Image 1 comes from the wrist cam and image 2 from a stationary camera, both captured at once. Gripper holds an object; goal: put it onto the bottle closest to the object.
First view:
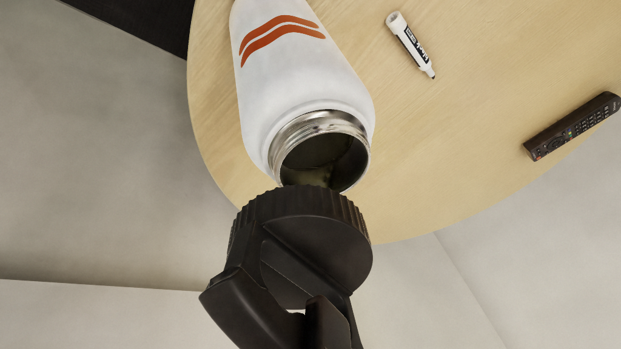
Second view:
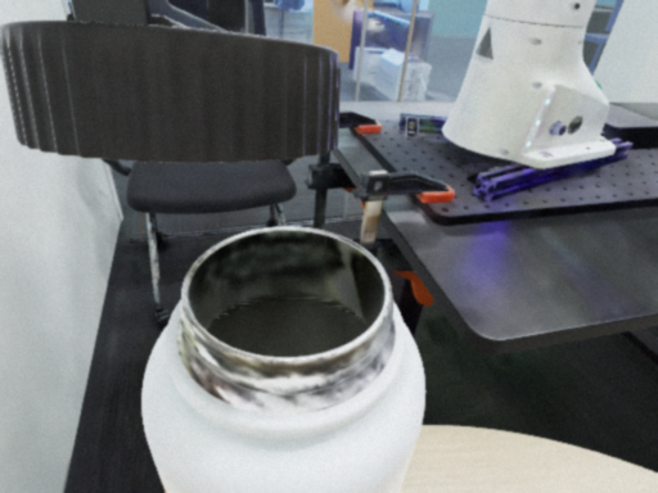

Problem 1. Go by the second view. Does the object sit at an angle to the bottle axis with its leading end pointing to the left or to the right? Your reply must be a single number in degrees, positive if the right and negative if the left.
-2.0
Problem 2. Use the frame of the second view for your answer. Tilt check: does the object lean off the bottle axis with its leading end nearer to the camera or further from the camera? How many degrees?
Nearer, 13.5°
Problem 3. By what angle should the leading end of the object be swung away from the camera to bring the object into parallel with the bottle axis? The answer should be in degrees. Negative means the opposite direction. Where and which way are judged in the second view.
13.5
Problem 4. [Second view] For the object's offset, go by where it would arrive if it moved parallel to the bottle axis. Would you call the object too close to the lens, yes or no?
No
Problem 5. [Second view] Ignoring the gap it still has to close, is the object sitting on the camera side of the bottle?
No
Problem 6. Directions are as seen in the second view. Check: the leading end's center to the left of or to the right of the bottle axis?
Left
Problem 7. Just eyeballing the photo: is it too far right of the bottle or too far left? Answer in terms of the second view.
It's too far left.
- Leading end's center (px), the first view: (299, 236)
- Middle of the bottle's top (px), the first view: (325, 169)
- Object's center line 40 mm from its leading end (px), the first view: (302, 308)
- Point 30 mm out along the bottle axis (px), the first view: (339, 209)
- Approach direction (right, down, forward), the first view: [-0.22, -0.70, 0.68]
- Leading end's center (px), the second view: (195, 139)
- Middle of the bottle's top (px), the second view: (289, 279)
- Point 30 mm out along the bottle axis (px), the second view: (290, 181)
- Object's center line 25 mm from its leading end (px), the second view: (187, 22)
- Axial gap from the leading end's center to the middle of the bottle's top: 36 mm
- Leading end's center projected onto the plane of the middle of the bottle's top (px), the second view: (210, 259)
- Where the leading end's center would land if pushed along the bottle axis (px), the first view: (286, 186)
